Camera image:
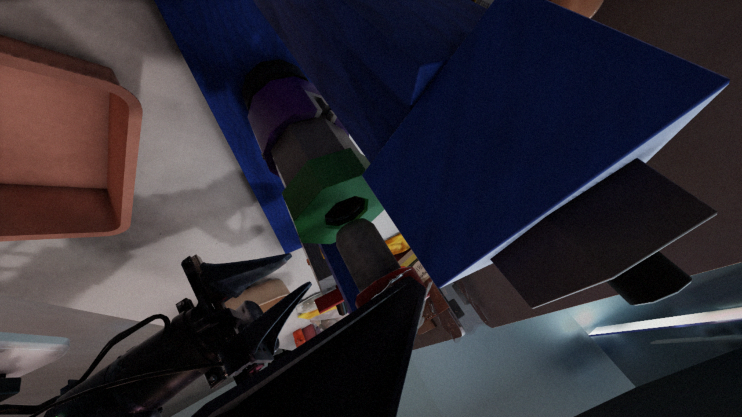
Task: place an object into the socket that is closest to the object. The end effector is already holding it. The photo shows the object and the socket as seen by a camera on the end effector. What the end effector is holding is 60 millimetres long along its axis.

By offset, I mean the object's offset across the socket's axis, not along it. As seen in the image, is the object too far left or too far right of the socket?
Too far left
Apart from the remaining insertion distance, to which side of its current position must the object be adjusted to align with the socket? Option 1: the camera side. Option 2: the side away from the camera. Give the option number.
2
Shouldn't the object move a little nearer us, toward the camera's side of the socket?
No
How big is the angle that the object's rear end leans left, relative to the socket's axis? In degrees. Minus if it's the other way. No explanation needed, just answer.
0
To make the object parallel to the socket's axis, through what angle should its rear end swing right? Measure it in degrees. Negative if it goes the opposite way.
0
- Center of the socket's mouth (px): x=346, y=213
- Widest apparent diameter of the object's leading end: 37 px
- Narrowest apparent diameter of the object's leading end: 16 px
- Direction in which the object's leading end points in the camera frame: [-0.48, -0.75, 0.45]
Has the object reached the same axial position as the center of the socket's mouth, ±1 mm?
No
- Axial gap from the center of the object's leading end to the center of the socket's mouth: 12.7 mm
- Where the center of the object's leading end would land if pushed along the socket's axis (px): x=342, y=213
